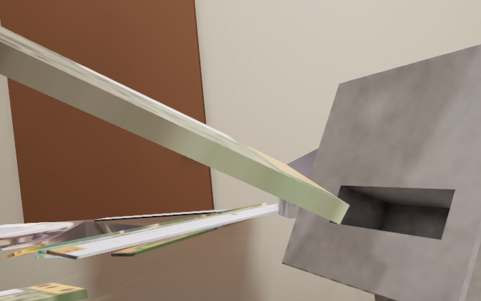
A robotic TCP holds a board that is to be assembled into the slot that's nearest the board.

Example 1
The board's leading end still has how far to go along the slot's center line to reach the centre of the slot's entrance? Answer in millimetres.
14.1 mm
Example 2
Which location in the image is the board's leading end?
[306, 188]
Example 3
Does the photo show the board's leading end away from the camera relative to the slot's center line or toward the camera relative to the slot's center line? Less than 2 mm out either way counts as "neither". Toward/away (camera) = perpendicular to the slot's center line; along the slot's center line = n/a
away
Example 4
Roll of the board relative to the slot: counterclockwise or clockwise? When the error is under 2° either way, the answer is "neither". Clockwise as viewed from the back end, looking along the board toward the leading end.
clockwise
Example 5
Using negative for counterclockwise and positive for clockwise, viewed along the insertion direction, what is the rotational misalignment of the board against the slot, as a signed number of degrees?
+12°
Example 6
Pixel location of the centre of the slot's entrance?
[383, 208]
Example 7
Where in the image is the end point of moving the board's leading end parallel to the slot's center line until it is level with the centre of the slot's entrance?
[365, 208]
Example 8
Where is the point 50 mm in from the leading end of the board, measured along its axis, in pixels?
[37, 63]
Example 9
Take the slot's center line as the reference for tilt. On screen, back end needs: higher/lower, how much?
Lower, 5°
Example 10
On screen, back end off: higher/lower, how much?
Higher, 5°
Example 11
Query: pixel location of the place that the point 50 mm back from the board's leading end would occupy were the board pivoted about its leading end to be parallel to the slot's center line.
[25, 89]
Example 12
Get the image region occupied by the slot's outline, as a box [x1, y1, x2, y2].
[329, 185, 455, 239]
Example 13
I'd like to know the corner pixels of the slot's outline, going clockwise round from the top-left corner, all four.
[340, 185], [455, 189], [441, 239], [329, 222]
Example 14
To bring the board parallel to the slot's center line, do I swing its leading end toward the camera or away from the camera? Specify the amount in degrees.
toward, 2°
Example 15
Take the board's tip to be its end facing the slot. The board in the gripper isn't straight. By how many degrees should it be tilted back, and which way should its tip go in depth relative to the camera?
2°, tip toward the camera
